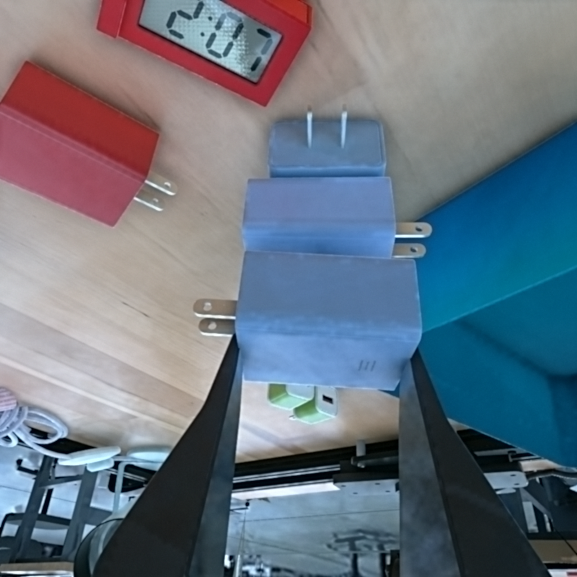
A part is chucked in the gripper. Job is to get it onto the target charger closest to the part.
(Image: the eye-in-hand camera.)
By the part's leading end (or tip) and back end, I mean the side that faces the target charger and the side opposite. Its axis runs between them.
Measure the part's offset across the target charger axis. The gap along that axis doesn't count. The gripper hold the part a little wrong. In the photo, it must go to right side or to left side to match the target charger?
Left side

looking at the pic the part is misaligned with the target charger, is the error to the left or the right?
to the right

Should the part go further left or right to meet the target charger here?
left

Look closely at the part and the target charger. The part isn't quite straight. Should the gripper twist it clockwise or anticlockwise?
anticlockwise

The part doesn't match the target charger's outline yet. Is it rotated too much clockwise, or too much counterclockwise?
It's rotated too much clockwise.

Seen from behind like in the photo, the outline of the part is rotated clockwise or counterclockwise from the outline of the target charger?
clockwise

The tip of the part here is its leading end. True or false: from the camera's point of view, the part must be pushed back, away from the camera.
True

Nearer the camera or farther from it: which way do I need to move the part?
Farther from it.
